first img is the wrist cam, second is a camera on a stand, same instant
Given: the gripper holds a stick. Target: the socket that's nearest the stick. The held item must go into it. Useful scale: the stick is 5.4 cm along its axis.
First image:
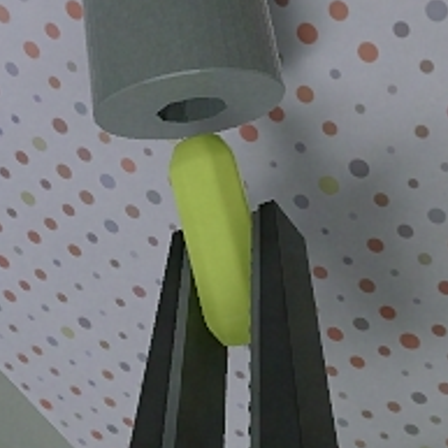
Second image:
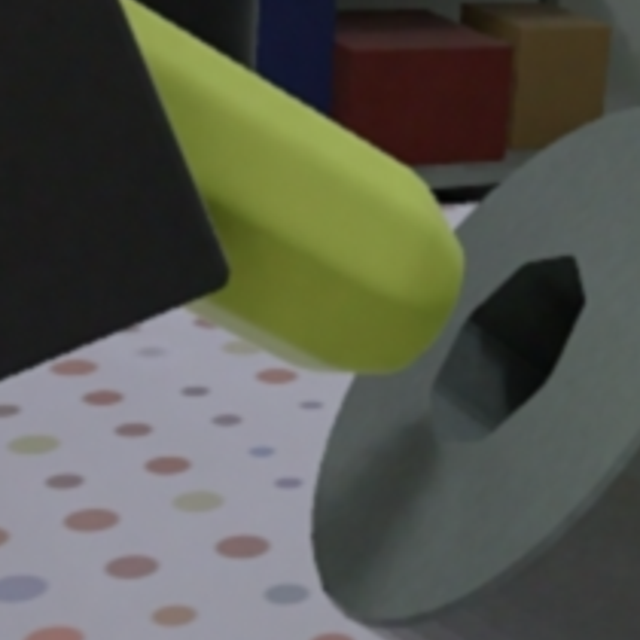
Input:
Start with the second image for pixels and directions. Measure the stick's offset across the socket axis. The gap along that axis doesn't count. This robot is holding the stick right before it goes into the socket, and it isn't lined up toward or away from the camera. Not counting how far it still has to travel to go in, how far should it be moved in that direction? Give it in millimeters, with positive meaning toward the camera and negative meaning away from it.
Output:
+1.1 mm
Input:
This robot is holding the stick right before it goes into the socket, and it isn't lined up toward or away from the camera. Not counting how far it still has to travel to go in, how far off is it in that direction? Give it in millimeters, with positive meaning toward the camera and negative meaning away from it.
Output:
-1.1 mm
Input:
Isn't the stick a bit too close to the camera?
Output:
No
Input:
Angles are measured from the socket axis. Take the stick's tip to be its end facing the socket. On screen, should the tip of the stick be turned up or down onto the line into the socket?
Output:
down
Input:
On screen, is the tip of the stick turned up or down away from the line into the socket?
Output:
up
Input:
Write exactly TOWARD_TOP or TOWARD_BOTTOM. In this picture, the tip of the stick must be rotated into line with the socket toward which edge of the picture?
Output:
TOWARD_BOTTOM
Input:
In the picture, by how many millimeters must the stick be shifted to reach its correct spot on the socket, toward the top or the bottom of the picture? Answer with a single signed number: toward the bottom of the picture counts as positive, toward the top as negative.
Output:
-1.4 mm
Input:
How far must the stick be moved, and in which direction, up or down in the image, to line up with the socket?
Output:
1.4 mm up
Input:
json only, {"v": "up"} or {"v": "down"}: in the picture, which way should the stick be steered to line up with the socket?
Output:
{"v": "up"}
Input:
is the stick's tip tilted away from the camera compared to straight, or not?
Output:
yes
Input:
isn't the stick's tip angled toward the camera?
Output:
no
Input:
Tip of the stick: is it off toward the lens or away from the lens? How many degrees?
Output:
Away from the lens, 2.6°
